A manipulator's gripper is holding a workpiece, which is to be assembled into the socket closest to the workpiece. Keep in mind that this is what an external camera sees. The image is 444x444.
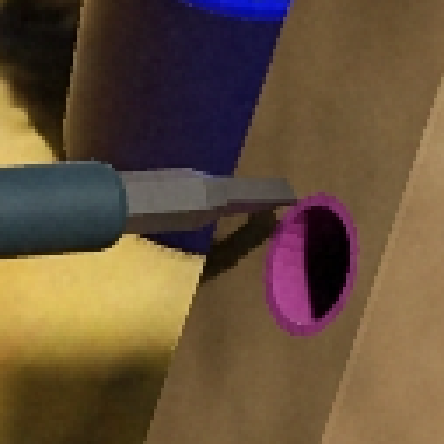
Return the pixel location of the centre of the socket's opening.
(310, 265)
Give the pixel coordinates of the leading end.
(291, 191)
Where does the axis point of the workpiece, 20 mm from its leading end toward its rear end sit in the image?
(79, 207)
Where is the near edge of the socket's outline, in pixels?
(348, 273)
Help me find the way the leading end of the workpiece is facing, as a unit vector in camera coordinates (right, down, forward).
[0.84, -0.05, 0.54]
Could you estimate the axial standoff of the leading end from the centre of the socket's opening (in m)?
0.002 m
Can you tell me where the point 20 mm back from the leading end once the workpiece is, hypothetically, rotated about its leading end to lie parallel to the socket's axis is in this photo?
(96, 149)
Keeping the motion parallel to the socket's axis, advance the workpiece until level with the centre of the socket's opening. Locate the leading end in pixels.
(312, 195)
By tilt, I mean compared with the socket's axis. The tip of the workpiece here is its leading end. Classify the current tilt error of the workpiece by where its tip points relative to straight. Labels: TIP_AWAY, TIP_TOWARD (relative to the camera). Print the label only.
TIP_TOWARD
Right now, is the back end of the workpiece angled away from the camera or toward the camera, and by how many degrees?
Away from the camera, 4 degrees
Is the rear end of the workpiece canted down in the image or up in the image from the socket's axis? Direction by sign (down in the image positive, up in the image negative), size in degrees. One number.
14
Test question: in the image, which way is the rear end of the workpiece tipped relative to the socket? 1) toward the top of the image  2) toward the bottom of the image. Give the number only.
2
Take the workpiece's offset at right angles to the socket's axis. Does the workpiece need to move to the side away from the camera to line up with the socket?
No
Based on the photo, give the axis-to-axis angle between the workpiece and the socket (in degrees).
14°
